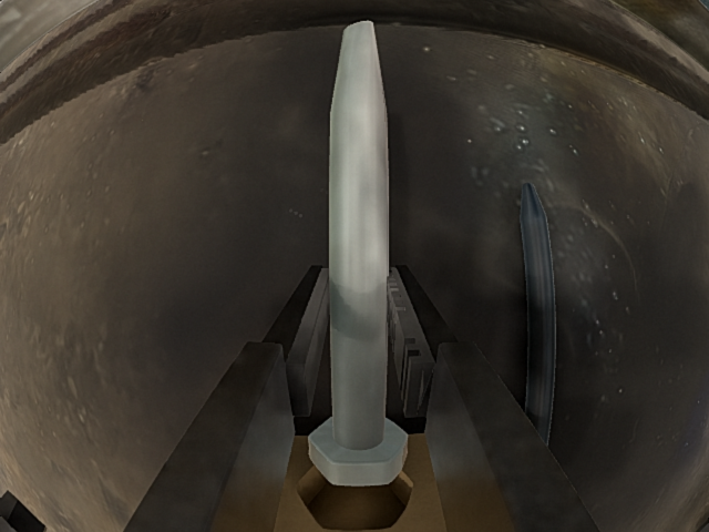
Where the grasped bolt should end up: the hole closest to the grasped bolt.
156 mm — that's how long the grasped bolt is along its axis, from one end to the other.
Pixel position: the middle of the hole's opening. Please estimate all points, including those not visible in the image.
[354, 487]

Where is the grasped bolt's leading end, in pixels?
[358, 460]

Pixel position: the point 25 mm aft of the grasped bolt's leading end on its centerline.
[358, 404]

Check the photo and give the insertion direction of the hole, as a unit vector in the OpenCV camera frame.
[0.02, 0.98, 0.18]

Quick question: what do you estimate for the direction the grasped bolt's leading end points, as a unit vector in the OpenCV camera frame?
[0.00, 1.00, 0.07]

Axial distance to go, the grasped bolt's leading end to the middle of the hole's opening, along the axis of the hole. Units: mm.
3.7 mm

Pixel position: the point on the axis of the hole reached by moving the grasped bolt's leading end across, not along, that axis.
[354, 480]

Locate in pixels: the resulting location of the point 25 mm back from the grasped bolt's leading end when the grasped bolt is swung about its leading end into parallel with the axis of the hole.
[357, 409]

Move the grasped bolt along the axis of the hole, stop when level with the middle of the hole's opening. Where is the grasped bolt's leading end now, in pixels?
[358, 467]

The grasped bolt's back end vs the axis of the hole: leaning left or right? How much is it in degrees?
Right, 1°

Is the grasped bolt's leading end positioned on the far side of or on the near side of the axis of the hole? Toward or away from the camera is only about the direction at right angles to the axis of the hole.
Far side

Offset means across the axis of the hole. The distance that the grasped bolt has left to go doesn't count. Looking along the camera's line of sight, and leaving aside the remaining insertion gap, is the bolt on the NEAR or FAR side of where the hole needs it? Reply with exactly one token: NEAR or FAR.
FAR

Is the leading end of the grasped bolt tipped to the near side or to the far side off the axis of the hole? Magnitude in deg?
Near side, 6°

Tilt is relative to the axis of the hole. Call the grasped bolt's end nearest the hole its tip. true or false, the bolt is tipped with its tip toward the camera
true
